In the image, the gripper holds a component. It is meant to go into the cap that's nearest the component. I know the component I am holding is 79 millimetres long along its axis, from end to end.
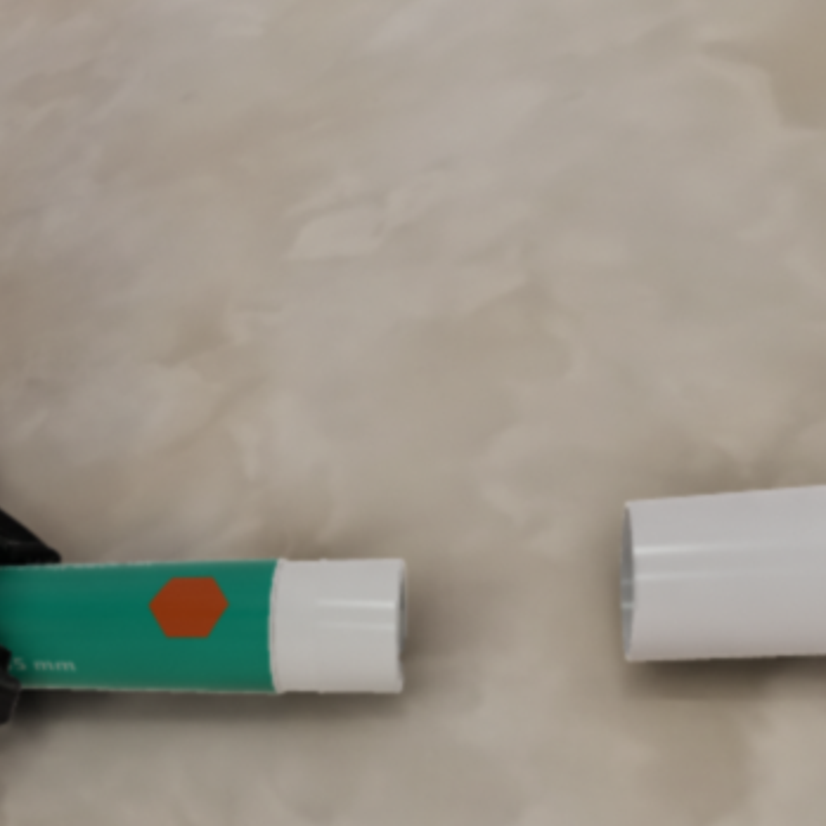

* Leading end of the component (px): (402, 626)
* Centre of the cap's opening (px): (626, 581)
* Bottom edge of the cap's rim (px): (627, 657)
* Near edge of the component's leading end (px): (398, 627)
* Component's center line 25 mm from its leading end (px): (217, 626)
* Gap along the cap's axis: 25.8 mm
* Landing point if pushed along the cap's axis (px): (627, 615)
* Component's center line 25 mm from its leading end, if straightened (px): (220, 634)
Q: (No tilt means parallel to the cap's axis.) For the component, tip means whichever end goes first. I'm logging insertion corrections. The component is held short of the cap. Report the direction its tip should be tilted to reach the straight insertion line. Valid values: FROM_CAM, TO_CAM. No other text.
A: TO_CAM
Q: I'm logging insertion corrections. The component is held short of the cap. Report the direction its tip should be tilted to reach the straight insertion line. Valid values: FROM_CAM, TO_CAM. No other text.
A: TO_CAM
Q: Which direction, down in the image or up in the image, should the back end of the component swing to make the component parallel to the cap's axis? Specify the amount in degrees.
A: 2.7 degrees down
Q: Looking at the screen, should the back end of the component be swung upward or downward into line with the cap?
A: downward
